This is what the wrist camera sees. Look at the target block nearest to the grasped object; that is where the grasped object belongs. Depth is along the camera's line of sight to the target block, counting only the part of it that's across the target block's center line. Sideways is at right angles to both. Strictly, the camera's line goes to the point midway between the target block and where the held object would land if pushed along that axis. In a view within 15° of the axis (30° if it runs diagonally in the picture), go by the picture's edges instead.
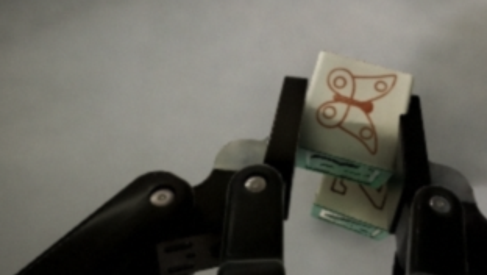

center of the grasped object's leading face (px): [346, 135]
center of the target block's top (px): [367, 175]
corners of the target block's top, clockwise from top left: [342, 121], [419, 149], [395, 234], [311, 204]
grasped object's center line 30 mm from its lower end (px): [357, 108]
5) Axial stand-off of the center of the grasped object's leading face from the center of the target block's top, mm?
Hard to tell when looking along the axis: about 0 to 15 mm. A side view would help.
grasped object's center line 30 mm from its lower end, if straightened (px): [357, 104]
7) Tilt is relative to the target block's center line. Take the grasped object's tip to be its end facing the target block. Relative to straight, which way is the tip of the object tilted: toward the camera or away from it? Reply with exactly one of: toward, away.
away
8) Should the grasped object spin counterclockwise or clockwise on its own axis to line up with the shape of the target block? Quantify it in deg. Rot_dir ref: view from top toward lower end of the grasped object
clockwise, 5°
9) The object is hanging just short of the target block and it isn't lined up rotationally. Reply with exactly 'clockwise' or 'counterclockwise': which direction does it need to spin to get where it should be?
clockwise
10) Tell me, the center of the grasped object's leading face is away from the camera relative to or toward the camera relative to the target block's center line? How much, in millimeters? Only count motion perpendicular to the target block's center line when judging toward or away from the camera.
away, 7.8 mm
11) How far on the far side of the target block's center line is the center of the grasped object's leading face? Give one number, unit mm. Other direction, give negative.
7.8
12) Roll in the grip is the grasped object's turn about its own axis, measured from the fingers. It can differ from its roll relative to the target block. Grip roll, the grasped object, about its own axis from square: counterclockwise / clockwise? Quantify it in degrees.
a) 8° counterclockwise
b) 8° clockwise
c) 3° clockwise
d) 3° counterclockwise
b
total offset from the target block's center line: 15.0 mm
